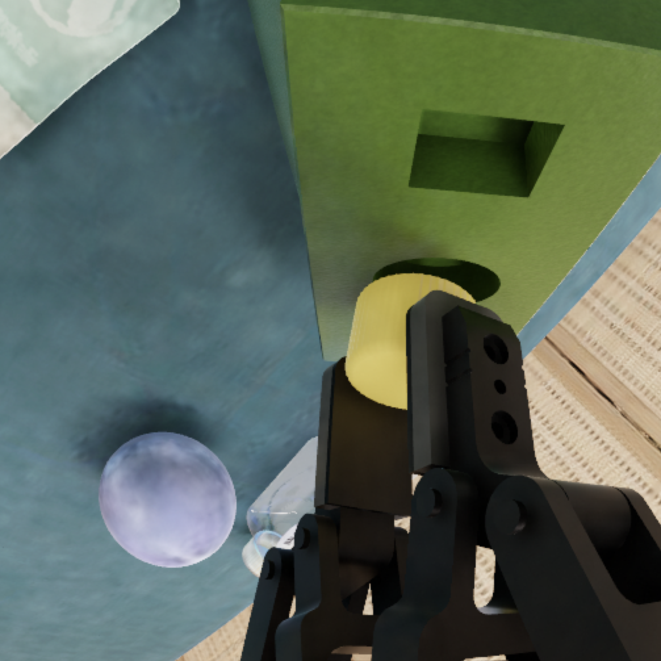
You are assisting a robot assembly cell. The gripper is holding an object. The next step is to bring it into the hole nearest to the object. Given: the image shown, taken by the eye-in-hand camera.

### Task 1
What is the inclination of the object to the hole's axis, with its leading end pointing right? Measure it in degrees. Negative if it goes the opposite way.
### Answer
3

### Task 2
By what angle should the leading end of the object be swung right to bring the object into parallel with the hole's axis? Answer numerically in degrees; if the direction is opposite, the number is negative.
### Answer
-3

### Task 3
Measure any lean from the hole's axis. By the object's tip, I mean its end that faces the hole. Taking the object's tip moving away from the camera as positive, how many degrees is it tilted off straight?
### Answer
17°

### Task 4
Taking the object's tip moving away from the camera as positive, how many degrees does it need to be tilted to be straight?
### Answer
-17°

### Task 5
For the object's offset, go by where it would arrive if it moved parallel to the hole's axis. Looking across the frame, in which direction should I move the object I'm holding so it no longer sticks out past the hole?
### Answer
To the right.

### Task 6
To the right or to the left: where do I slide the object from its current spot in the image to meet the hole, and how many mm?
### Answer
To the right, 4.3 mm

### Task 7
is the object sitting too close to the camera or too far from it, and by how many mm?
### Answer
too far from the camera, 3.1 mm

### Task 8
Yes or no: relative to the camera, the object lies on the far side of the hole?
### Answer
Yes

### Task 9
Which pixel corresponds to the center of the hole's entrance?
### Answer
(436, 284)

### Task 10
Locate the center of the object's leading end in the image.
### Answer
(417, 312)

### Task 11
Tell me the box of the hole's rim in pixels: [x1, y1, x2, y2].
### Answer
[372, 257, 500, 306]

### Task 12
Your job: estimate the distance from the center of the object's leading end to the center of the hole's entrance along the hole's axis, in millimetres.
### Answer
6.2 mm

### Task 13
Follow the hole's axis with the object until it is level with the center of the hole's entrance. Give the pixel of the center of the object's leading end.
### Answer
(418, 289)

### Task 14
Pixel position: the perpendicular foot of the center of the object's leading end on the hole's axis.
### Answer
(435, 308)
